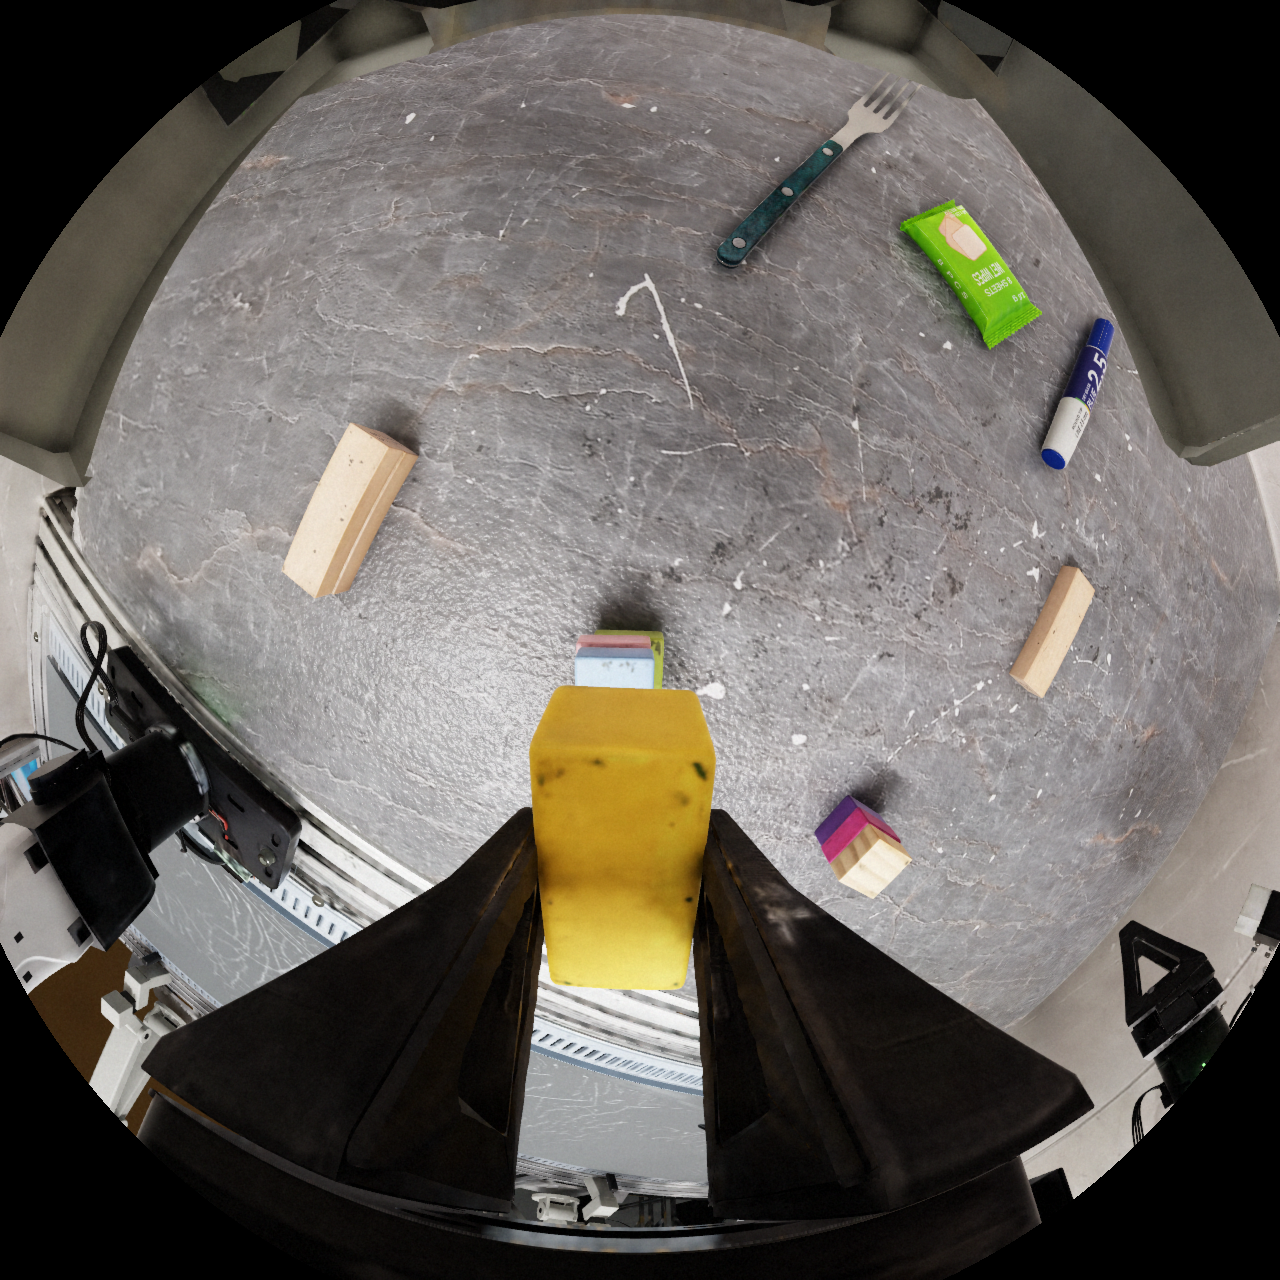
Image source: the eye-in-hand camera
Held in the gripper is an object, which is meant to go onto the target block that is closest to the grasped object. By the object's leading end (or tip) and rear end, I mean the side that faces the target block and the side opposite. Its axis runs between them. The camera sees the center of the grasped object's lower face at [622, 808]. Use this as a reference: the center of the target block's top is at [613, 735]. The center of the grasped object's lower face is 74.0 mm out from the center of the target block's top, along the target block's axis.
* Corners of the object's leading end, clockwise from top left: [556, 682], [697, 687], [676, 901], [564, 897]
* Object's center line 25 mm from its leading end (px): [619, 881]
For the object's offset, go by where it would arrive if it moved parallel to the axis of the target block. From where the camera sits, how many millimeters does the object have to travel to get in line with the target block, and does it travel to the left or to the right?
4.0 mm, to the left
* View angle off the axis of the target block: 25 deg
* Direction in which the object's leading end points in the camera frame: [-0.01, -0.23, 0.97]
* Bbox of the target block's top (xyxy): [573, 656, 655, 804]
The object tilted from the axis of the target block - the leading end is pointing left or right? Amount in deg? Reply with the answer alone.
0 deg
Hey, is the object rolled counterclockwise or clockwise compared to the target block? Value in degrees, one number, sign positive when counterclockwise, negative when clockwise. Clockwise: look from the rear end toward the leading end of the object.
-1
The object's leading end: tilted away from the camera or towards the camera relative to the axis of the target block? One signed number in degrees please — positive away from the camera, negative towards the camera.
0
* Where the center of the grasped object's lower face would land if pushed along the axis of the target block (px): [627, 695]
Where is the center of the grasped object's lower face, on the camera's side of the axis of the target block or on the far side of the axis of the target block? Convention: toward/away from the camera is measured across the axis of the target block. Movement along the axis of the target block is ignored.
Camera's side
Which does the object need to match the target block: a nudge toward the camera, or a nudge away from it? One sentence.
It needs a nudge away from the camera.
